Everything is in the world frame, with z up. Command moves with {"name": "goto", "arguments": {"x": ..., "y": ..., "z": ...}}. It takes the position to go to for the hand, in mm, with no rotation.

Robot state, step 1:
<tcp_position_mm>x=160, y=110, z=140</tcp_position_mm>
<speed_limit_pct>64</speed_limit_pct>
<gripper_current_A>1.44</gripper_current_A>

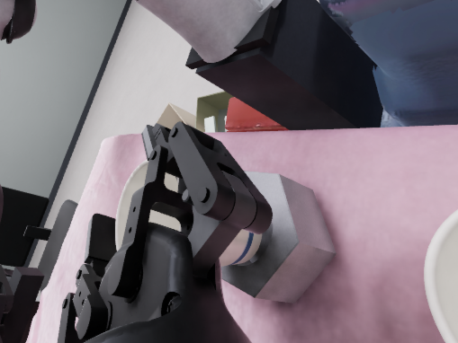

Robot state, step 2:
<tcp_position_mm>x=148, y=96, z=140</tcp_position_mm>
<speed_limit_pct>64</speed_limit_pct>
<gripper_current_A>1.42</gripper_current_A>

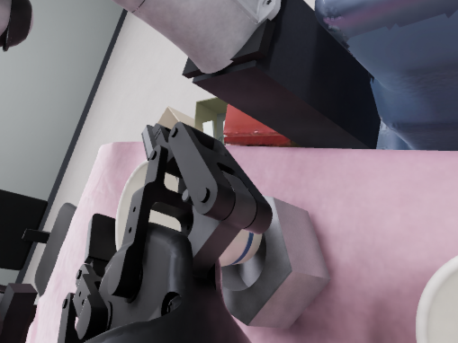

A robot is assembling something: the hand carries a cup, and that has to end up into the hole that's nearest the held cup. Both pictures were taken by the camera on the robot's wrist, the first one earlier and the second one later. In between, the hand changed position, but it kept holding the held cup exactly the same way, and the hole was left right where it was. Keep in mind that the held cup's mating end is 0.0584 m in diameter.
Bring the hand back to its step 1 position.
{"name": "goto", "arguments": {"x": 160, "y": 110, "z": 140}}
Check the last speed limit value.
64%
